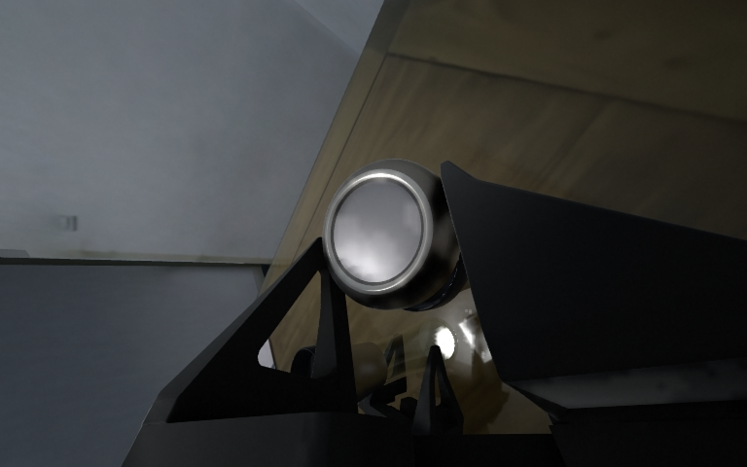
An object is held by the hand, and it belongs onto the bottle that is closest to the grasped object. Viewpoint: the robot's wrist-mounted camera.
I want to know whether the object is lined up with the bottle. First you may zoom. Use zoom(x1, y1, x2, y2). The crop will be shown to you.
zoom(270, 150, 530, 410)
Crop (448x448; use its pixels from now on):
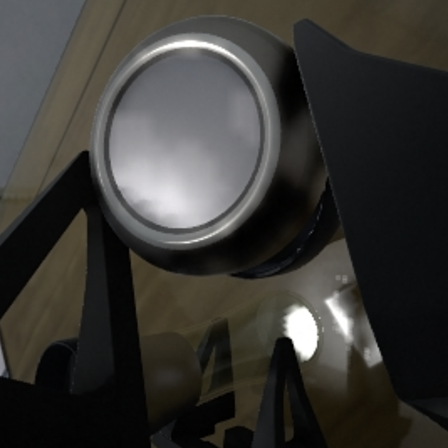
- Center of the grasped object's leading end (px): [201, 145]
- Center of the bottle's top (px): [237, 178]
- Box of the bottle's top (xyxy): [171, 84, 328, 279]
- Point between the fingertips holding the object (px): [189, 112]
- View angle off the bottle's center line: 38 deg
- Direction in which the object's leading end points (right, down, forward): [0.52, 0.12, 0.84]
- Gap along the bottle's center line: 23.9 mm
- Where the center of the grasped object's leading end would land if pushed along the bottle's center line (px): [256, 154]
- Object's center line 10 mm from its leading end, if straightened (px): [172, 140]

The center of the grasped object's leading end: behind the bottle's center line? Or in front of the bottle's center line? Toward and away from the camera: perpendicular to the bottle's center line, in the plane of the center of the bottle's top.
In front

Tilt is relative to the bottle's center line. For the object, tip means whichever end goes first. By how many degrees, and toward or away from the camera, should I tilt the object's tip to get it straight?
15 degrees, toward the camera.
